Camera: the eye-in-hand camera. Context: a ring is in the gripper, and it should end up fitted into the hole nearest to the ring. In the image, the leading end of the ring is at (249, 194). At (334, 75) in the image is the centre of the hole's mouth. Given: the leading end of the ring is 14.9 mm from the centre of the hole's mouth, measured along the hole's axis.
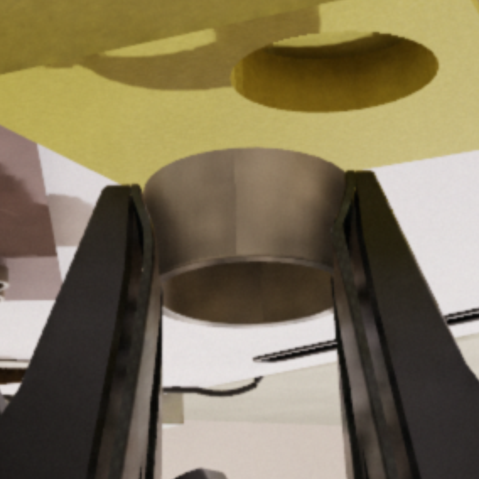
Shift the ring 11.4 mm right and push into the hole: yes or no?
No. Swing the ring's tail end 7.8° away from the camera, pivoting on its leading end. Then make that move, and guide it straight in.

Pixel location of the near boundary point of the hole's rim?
(336, 31)

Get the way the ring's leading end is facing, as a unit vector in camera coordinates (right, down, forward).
[-0.05, -0.92, 0.39]

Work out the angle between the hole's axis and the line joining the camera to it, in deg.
67.7°

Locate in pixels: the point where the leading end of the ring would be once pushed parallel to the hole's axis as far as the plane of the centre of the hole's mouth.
(243, 80)

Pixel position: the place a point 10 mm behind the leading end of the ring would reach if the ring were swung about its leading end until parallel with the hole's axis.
(252, 274)
